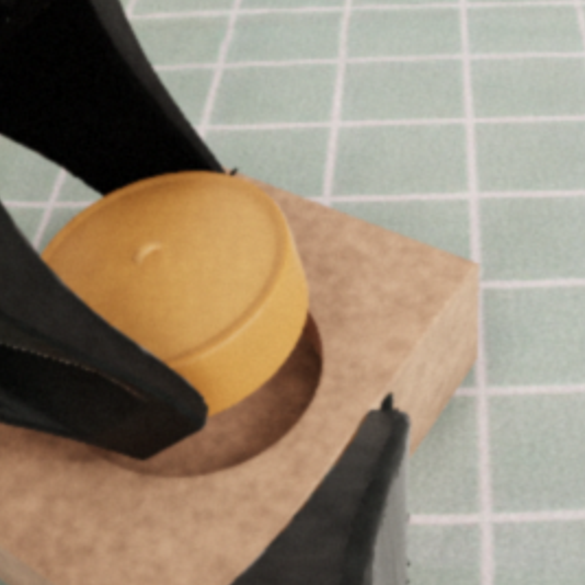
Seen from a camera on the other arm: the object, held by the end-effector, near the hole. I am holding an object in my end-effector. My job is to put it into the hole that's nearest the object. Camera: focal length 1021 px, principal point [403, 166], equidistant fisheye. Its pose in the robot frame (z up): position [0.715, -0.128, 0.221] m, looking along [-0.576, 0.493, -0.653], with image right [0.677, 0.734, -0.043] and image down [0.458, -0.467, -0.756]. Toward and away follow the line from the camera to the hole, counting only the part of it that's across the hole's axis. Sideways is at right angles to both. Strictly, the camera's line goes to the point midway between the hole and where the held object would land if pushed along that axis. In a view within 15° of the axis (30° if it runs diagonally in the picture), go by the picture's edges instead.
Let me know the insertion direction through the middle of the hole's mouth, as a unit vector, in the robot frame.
[0.00, 0.00, -1.00]

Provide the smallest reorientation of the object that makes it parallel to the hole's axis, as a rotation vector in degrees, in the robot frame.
[-5, 5, 0]

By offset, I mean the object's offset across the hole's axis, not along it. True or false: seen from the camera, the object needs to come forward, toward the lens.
True

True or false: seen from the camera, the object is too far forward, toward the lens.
False

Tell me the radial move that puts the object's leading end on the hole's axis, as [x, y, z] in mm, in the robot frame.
[3.7, -2.1, 0.0]

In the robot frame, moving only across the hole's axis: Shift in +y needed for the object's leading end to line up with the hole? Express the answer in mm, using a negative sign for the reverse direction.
-2

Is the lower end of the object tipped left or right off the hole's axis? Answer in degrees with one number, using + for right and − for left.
6.3

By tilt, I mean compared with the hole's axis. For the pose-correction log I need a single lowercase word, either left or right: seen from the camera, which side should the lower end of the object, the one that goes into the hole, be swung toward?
left
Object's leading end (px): [177, 318]
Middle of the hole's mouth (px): [189, 363]
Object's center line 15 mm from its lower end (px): [156, 273]
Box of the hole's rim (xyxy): [61, 266, 323, 477]
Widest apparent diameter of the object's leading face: 266 px
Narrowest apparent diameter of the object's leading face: 189 px
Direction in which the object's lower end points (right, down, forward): [0.16, 0.75, 0.65]
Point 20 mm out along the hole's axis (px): [172, 307]
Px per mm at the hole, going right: 4.2
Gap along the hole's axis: 12 mm
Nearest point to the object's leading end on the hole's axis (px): [179, 331]
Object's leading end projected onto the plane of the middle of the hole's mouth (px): [187, 350]
